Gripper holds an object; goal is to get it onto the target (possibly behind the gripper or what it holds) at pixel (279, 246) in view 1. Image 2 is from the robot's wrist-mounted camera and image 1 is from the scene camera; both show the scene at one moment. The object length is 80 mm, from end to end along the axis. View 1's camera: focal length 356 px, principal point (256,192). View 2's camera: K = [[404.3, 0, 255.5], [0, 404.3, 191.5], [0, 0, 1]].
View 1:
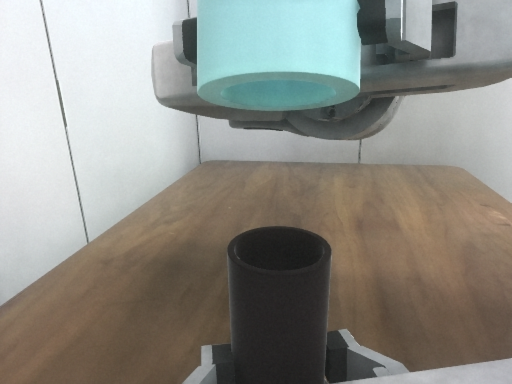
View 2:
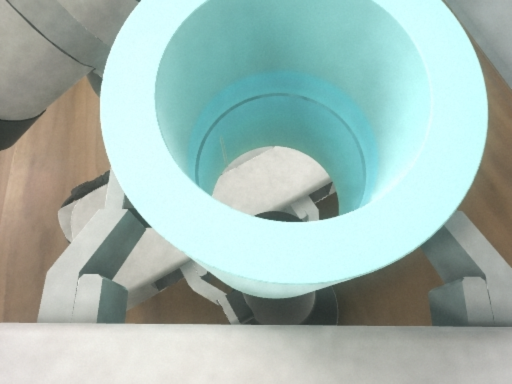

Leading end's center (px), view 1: (277,95)
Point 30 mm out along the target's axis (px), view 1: (278,178)
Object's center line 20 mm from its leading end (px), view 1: (277,45)
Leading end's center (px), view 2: (274,205)
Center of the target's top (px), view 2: (272,249)
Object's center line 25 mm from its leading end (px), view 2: (277,185)
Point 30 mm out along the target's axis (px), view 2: (269,221)
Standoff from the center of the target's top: 61.4 mm
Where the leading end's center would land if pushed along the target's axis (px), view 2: (281,268)
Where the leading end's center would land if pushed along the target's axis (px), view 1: (277,235)
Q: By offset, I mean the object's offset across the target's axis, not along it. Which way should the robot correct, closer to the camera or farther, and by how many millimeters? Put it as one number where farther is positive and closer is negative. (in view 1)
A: -10.9 mm
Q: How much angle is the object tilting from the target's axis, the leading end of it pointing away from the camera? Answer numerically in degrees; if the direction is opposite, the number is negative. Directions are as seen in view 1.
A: -16
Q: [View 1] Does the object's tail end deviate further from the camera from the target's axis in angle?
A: Yes
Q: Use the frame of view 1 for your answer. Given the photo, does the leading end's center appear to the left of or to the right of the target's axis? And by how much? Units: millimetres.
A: 0.4 mm left
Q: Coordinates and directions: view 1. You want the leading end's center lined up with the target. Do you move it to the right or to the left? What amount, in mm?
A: 0.4 mm right
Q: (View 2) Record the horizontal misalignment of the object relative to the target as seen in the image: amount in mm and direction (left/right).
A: 2.9 mm right
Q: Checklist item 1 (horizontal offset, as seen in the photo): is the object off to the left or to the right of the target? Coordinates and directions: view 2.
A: Right
